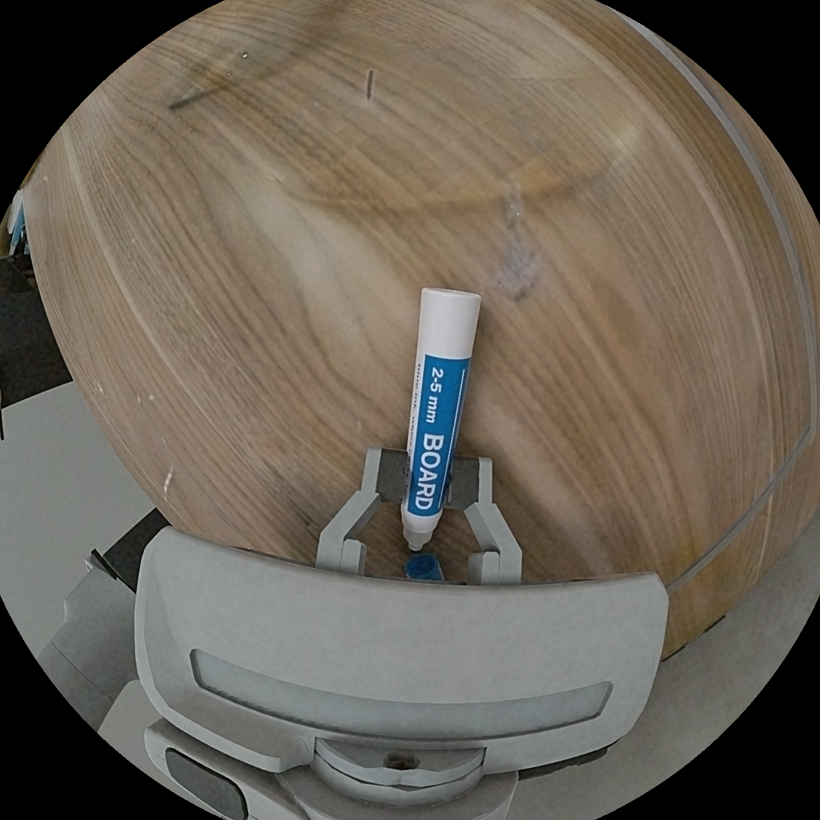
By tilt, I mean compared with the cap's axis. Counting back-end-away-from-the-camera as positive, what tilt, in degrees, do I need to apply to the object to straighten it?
14 degrees

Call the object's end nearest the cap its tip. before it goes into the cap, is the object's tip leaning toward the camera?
no

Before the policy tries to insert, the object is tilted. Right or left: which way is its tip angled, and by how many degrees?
Left, 18 degrees

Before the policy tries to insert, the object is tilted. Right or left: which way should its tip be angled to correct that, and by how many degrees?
Right, 18 degrees

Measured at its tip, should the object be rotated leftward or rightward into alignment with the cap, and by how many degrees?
Rightward, 18°

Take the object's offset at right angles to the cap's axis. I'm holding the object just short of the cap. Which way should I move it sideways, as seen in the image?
Right.

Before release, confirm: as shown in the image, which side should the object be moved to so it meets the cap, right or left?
Right

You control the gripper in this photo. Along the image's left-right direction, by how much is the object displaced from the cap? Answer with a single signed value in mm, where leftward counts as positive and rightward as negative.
+1.3 mm

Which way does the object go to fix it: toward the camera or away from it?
Away from the camera, 1.4 mm.
